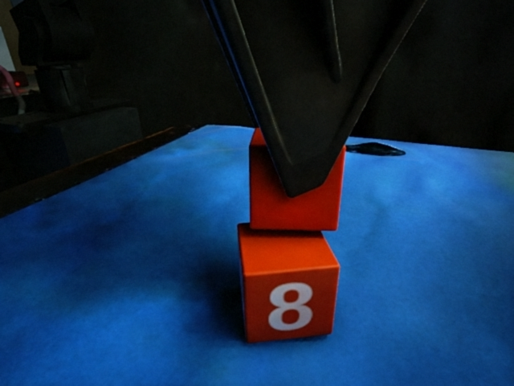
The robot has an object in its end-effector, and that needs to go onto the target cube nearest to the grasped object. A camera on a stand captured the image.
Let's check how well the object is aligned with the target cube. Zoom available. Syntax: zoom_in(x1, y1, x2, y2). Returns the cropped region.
zoom_in(200, 130, 370, 300)
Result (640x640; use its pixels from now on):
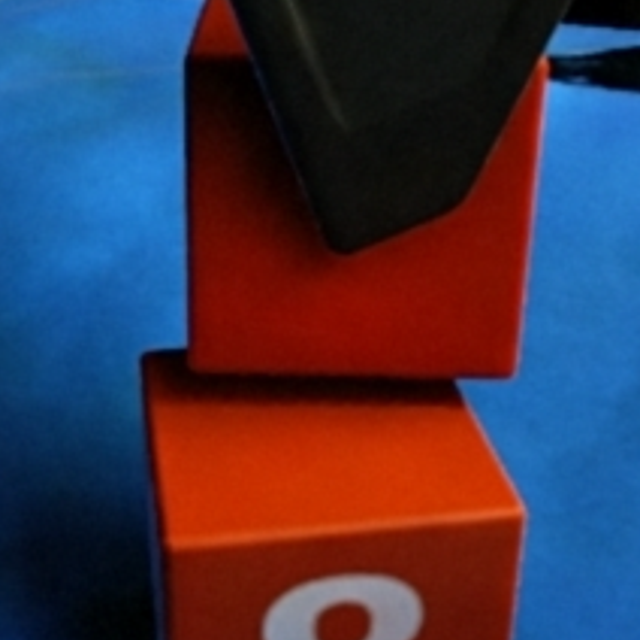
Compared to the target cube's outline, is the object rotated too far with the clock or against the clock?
with
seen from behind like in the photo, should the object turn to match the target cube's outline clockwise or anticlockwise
anticlockwise
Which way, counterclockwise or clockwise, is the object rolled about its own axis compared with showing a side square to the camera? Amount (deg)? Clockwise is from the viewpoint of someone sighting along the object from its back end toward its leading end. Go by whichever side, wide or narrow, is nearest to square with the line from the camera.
counterclockwise, 3°
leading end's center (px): [343, 309]
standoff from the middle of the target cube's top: 2 mm
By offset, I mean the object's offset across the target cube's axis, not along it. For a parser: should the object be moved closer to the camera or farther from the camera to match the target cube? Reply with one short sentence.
It should be moved closer to the camera.
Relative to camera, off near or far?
Far
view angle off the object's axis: 65°
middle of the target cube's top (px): [312, 419]
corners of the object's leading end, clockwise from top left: [207, 250], [470, 255], [517, 385], [186, 376]
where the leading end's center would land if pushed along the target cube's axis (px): [343, 325]
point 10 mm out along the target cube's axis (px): [314, 322]
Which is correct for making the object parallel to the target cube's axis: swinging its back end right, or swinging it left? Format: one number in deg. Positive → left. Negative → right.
1
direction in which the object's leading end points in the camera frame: [0.00, 0.93, 0.37]
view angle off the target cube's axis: 55°
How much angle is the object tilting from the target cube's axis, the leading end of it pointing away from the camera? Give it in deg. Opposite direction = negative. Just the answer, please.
-4
